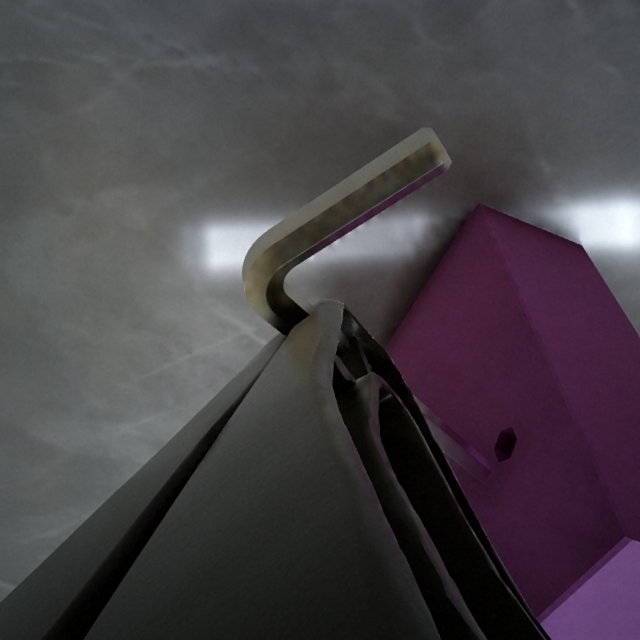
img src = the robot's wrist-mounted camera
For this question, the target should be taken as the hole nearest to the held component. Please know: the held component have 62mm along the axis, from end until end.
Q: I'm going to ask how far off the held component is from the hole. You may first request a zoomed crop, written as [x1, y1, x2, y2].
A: [320, 360, 530, 570]
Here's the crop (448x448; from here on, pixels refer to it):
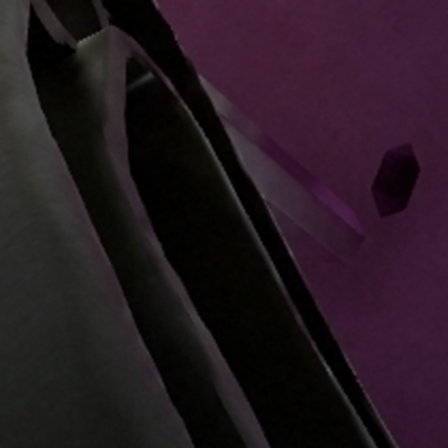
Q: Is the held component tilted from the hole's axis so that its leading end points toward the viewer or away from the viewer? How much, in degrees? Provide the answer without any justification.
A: 32° away
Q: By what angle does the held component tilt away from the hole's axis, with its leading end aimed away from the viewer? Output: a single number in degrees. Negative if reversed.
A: 32
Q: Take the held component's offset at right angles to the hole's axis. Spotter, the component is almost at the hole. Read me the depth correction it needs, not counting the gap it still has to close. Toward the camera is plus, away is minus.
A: -0.8 mm
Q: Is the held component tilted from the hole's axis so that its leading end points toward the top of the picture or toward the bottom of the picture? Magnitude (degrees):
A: 13° down
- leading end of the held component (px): (339, 239)
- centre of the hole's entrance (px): (395, 180)
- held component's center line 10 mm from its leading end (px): (283, 190)
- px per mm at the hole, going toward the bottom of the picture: 13.4
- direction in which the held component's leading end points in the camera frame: [0.53, 0.48, 0.70]
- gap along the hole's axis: 3.8 mm
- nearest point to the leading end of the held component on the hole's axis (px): (352, 167)
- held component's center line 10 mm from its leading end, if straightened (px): (220, 205)
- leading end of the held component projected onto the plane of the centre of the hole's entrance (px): (382, 252)
